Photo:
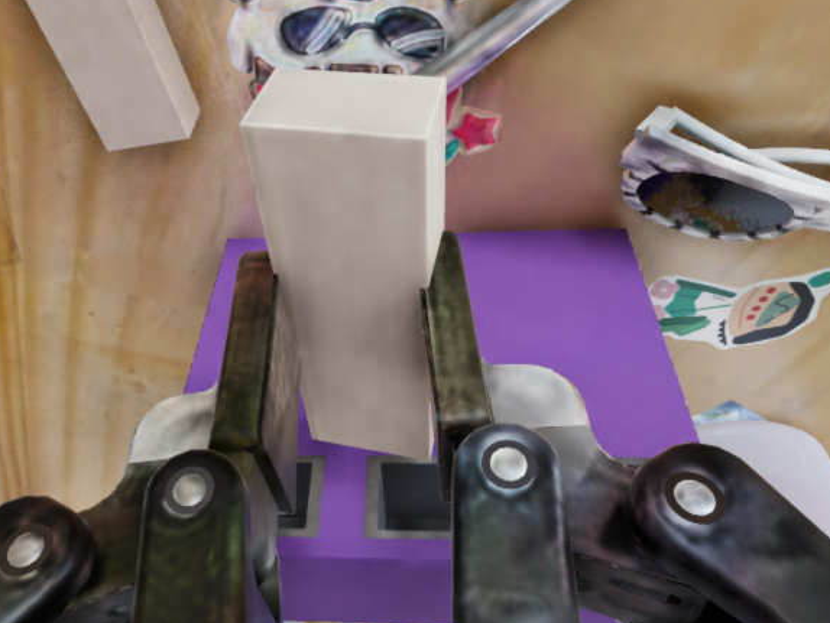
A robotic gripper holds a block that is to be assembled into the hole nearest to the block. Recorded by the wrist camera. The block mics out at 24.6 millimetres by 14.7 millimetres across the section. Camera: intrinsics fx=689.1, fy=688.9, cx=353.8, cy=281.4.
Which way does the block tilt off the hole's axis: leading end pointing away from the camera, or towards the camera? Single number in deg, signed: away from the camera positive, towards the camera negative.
1
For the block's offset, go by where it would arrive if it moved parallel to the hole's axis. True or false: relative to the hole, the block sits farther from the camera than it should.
True
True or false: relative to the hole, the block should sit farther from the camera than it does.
False
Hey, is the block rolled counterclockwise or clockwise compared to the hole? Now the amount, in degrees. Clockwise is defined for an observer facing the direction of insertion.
clockwise, 11°
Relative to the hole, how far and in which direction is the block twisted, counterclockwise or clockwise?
It's twisted 11° clockwise.
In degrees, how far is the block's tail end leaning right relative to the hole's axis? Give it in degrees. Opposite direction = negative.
0
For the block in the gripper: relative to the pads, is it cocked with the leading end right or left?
left
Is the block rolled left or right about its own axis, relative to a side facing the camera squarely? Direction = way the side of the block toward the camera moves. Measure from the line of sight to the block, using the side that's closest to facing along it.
left
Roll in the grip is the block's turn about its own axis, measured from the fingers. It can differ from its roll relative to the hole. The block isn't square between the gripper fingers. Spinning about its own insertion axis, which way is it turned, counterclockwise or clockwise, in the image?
clockwise
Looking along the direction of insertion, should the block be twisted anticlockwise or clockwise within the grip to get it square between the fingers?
anticlockwise
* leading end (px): (377, 419)
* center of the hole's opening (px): (436, 495)
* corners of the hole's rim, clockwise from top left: (379, 462), (492, 463), (498, 532), (377, 530)
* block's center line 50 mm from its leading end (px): (359, 240)
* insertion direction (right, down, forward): [0.08, 0.71, 0.70]
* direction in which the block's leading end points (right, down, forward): [0.08, 0.70, 0.71]
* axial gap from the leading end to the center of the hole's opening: 26.3 mm
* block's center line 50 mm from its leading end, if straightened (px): (358, 237)
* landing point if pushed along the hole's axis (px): (384, 484)
